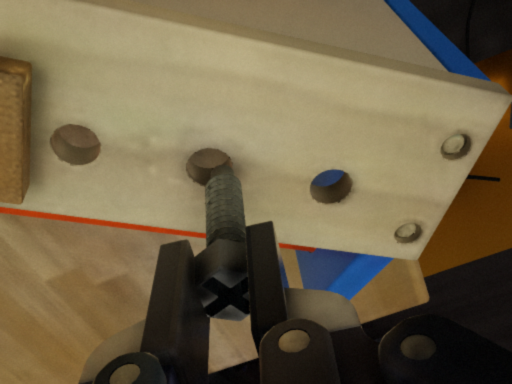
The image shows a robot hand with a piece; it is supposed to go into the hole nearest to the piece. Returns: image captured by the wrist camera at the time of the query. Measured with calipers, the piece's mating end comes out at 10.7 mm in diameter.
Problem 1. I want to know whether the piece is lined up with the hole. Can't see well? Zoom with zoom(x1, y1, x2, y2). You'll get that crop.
zoom(140, 120, 280, 260)
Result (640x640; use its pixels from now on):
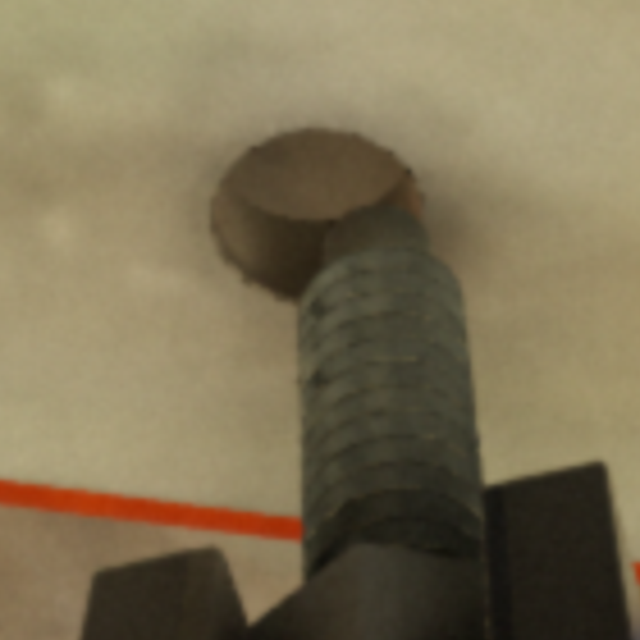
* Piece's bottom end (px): (377, 244)
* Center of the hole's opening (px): (318, 219)
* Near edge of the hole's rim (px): (312, 132)
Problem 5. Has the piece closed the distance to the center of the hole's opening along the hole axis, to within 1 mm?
Yes
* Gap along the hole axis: 0.4 mm
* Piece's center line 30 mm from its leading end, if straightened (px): (401, 537)
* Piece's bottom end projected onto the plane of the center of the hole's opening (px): (376, 241)
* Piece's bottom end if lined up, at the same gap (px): (318, 222)
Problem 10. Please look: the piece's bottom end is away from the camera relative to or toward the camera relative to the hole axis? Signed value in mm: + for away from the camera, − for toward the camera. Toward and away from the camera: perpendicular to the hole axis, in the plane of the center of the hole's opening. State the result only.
2.1
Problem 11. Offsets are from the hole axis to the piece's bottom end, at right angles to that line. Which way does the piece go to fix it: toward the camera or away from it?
Toward the camera, 2.1 mm.
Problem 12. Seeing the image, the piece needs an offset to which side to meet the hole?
The left
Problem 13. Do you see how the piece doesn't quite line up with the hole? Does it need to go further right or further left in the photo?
It needs to go further left.
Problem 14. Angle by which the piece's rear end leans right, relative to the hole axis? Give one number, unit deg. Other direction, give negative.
-0.6
